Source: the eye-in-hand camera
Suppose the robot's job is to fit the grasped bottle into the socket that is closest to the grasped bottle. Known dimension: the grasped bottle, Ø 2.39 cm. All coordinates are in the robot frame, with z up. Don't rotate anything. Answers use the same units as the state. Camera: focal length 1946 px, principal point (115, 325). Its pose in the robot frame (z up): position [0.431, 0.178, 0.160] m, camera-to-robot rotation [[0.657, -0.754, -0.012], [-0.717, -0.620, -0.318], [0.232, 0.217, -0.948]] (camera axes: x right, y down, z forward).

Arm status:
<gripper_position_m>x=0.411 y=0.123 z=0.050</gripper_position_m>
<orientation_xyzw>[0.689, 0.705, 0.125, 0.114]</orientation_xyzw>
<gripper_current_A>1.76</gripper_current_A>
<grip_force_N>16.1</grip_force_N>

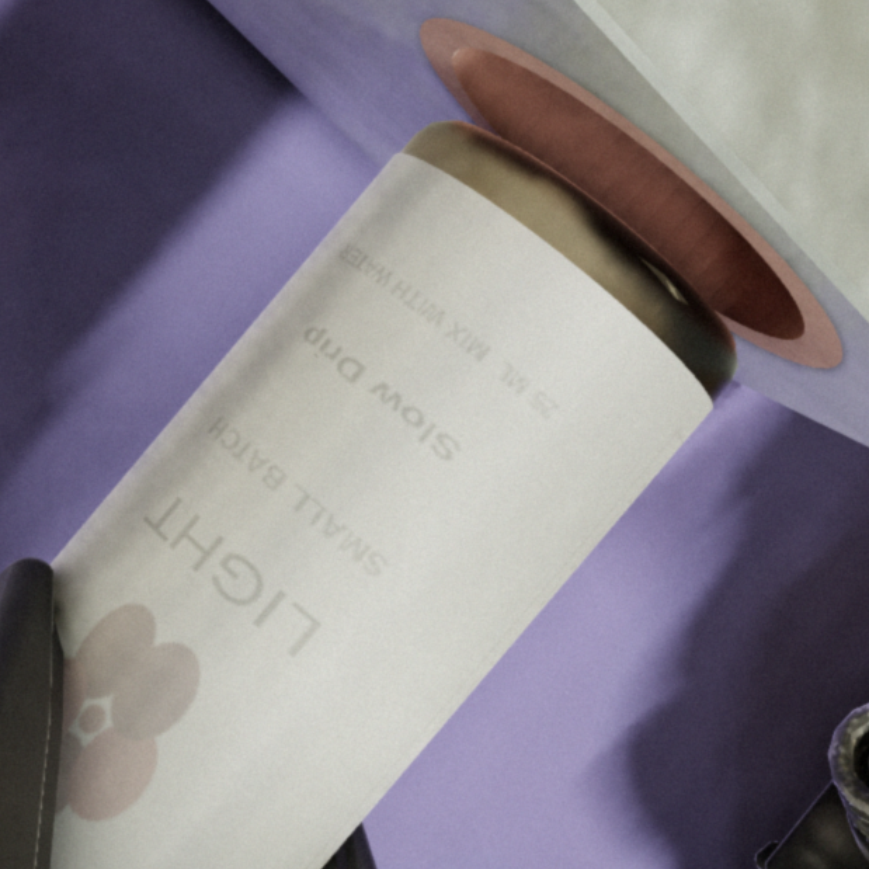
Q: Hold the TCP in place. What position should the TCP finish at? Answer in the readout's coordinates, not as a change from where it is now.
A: x=0.411 y=0.123 z=0.050
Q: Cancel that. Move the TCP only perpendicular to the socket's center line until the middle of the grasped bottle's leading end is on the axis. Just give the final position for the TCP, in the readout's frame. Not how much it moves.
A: x=0.411 y=0.125 z=0.055
